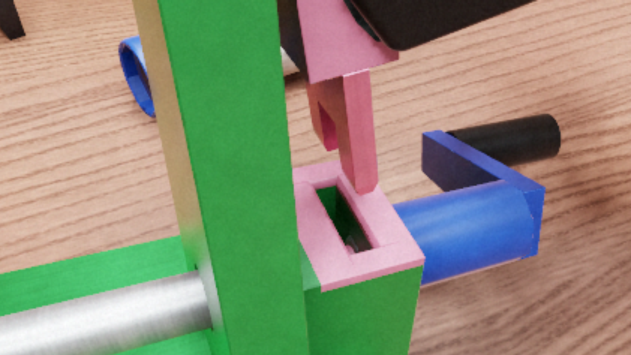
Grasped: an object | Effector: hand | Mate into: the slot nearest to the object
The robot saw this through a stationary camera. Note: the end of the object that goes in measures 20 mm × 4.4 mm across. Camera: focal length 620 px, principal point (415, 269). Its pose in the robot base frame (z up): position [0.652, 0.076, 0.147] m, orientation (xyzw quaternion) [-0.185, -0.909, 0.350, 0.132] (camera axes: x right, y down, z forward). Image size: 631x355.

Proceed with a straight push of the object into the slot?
No. Swing the object's top 8° to the right, pivoting on its lower end. Then slide it straight in.

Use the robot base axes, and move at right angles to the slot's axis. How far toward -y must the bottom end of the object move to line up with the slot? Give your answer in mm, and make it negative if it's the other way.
-0.3

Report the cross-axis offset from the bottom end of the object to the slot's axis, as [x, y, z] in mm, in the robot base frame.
[0.4, 0.3, 0.0]

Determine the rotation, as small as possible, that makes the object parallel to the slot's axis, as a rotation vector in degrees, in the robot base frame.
[-3, -7, 0]

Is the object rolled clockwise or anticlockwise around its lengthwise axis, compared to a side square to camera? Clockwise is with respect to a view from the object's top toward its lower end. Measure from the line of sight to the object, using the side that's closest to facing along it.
anticlockwise

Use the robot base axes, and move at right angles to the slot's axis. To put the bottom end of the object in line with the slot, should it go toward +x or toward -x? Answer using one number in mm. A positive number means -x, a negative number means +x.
-0.4

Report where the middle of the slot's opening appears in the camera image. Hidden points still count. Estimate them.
(342, 212)

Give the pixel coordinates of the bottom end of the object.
(346, 165)

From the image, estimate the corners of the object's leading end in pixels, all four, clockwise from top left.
(316, 140), (335, 134), (378, 192), (357, 199)

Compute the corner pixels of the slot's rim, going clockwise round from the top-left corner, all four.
(310, 182), (337, 177), (377, 245), (349, 252)

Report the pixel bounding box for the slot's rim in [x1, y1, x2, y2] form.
[310, 177, 377, 252]

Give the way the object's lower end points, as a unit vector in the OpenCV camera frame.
[0.02, 0.68, 0.73]

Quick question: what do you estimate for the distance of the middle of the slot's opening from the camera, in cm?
12.0 cm

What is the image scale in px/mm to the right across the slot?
5.3

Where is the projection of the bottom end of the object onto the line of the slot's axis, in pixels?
(344, 167)

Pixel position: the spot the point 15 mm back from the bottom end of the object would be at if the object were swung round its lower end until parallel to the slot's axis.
(348, 90)

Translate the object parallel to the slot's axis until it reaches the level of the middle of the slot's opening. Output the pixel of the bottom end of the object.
(344, 211)
